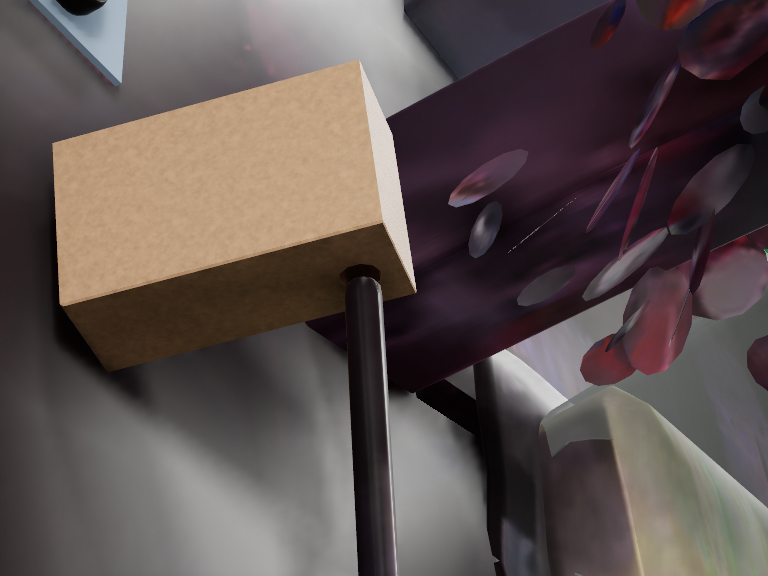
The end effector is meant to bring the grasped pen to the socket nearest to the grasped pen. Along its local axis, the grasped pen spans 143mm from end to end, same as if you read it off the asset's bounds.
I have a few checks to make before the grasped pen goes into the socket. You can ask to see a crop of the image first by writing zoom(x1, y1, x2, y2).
zoom(280, 220, 460, 400)
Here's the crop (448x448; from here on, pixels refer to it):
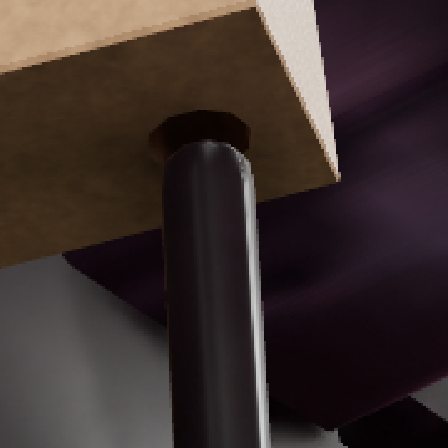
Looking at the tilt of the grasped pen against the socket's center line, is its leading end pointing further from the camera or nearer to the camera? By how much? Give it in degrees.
further, 1°
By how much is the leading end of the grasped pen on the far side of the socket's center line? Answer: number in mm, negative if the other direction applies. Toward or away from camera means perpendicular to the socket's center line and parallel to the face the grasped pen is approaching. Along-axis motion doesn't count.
0.5
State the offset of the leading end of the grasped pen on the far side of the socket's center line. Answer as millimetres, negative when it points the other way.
0.5
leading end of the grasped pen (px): (206, 162)
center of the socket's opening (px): (199, 141)
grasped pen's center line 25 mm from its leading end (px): (218, 384)
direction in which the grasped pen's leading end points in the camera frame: [-0.05, -0.80, 0.59]
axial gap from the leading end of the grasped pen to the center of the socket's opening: 2.1 mm
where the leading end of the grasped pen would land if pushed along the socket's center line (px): (203, 143)
